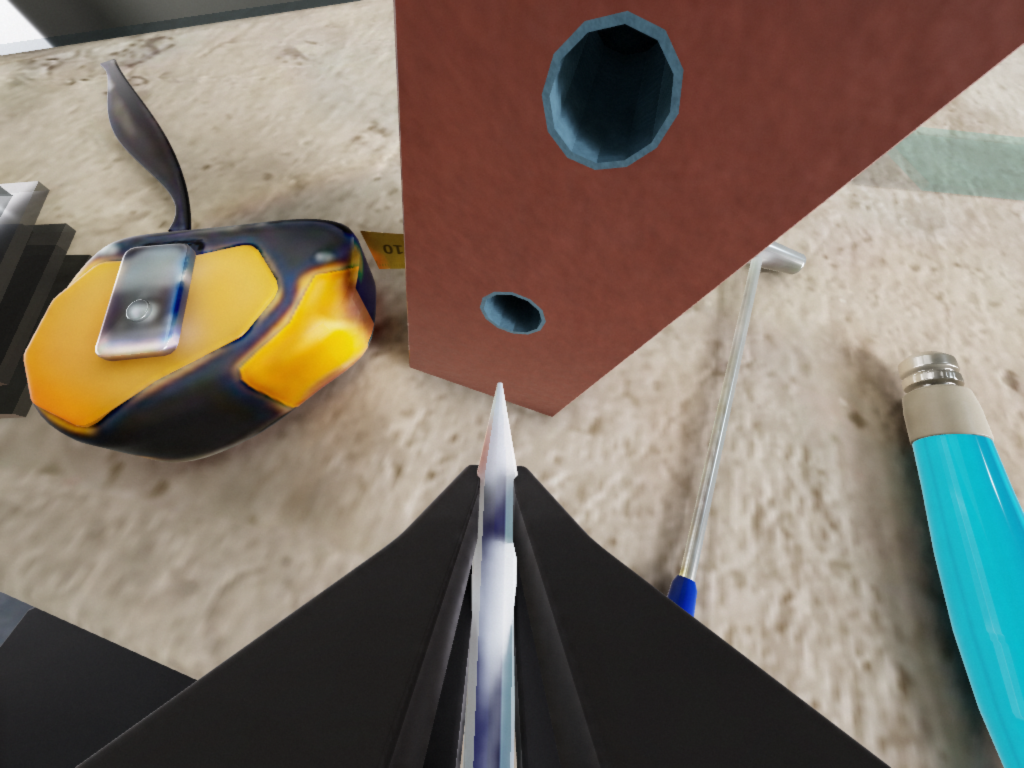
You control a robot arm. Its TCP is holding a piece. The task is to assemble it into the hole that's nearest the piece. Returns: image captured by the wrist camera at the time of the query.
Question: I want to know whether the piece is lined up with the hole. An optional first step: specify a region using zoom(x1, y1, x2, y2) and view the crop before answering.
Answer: zoom(310, 250, 640, 580)
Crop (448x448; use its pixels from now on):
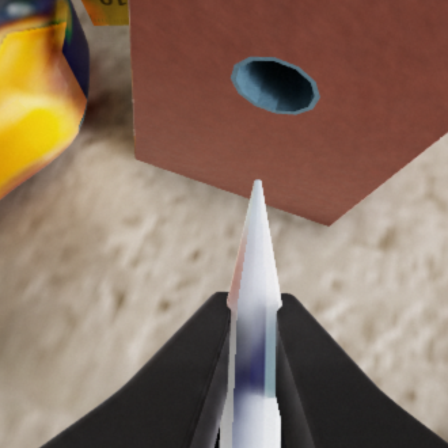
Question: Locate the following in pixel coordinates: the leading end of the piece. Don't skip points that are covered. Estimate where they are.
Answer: (257, 180)
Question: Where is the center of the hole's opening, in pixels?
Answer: (274, 87)
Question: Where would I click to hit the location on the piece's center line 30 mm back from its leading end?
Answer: (251, 404)
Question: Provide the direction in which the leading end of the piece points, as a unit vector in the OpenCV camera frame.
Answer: [0.02, -0.95, 0.31]
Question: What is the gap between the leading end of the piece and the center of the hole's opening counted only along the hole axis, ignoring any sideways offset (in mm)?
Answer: 15.4 mm
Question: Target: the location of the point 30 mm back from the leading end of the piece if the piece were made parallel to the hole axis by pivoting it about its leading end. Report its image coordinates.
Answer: (190, 396)
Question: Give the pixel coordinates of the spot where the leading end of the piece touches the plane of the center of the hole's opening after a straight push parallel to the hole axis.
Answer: (284, 96)
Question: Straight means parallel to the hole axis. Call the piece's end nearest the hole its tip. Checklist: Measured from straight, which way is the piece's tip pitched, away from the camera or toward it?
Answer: The tip is pitched 5° toward the camera.
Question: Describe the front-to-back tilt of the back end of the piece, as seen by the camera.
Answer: Leaning away from the camera
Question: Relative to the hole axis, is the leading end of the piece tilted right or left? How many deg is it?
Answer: left, 15°
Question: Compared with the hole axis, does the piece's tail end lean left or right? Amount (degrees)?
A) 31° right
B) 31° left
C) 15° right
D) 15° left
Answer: C
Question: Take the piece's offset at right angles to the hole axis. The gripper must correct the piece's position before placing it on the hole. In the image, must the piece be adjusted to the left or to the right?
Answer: To the left
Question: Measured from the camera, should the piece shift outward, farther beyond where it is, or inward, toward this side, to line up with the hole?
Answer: Inward
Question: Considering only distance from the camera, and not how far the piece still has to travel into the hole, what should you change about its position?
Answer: Move it closer to the camera
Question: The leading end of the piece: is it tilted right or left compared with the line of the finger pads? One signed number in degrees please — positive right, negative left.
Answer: 0
